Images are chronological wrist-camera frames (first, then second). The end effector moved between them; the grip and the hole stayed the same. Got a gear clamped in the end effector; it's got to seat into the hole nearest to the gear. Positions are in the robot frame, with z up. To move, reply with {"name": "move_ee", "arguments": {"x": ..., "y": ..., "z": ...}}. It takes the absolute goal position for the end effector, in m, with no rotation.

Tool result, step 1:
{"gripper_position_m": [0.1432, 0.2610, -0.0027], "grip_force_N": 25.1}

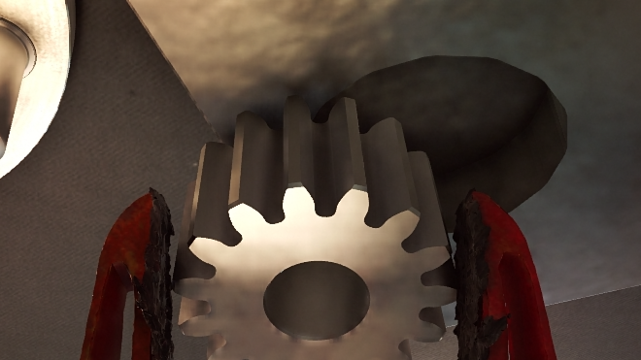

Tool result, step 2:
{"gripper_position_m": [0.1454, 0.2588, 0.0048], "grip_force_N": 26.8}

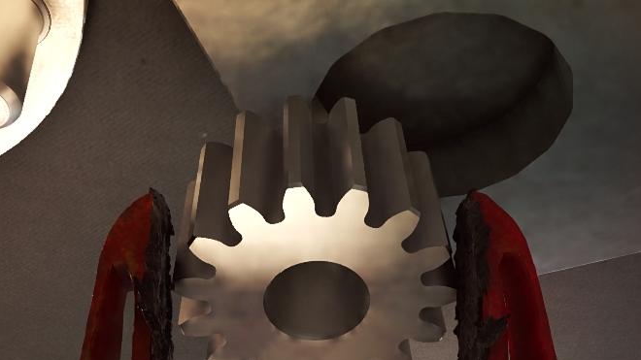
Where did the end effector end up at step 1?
[0.1432, 0.2610, -0.0027]

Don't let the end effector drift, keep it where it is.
{"name": "move_ee", "arguments": {"x": 0.1454, "y": 0.2588, "z": 0.0048}}
